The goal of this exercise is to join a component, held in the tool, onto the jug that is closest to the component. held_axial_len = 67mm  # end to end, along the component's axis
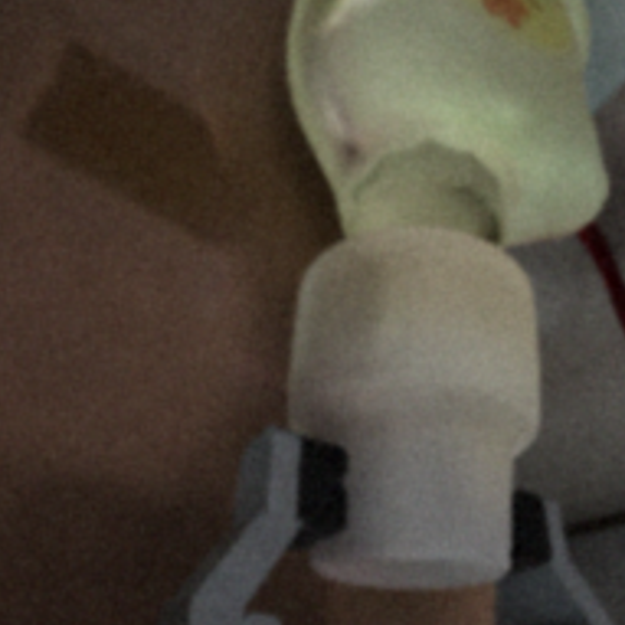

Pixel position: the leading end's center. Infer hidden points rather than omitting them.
(416, 302)
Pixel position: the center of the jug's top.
(423, 233)
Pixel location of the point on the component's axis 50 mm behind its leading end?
(411, 496)
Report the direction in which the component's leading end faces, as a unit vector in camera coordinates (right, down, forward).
[0.02, -0.73, 0.68]
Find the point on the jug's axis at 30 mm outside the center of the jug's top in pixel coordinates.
(415, 314)
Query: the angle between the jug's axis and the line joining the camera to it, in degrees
51°
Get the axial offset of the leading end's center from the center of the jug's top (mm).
38 mm
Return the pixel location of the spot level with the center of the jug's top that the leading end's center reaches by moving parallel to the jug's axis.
(427, 192)
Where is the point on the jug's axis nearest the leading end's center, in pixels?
(412, 338)
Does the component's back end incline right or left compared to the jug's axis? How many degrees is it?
right, 4°
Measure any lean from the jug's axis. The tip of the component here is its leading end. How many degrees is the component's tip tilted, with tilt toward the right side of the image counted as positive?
-4°
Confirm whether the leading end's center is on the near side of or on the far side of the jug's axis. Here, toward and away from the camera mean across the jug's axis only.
near side
